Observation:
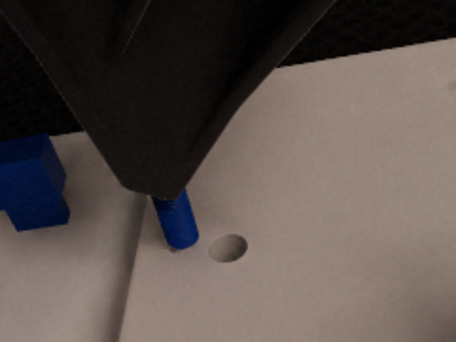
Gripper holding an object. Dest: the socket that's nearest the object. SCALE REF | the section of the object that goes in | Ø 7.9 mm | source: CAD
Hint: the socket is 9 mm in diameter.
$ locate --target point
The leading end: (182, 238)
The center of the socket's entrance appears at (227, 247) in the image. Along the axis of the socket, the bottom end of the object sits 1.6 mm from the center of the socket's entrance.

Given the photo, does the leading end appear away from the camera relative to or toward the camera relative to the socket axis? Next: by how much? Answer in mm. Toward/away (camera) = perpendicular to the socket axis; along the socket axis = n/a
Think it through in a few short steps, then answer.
Leading end at (182, 238), socket at (227, 247)
Gap along the axis ≈ 1.6 mm
Pushed straight in, it lands at (184, 242)
Its miss has a component of 16.7 px away from the camera
Scale that way ≈ 2.96 px/mm
Offset = 16.7 / 2.96 = 5.6 mm
So: Away, 5.6 mm
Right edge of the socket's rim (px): (246, 242)
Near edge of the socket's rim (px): (232, 261)
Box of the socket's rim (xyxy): [208, 234, 246, 262]
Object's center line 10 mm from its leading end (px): (173, 207)
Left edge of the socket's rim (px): (208, 253)
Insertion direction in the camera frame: [0.28, 0.69, 0.67]
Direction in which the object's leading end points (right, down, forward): [0.27, 0.69, 0.67]
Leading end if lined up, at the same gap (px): (226, 242)
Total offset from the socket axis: 10.9 mm
